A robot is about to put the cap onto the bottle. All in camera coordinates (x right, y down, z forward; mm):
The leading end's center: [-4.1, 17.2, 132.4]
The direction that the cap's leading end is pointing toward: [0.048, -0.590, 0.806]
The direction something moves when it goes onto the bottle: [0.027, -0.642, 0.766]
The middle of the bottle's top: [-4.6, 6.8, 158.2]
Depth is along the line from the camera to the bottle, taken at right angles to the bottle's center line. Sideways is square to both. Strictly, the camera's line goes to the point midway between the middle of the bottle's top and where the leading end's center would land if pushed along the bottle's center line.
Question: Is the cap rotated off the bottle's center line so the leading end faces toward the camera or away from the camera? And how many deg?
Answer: 3.7° away
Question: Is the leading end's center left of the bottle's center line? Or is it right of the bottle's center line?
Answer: right
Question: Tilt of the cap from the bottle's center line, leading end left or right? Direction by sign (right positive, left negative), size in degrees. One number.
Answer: 1.4
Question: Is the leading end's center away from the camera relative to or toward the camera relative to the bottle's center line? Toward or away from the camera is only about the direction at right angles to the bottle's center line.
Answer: toward
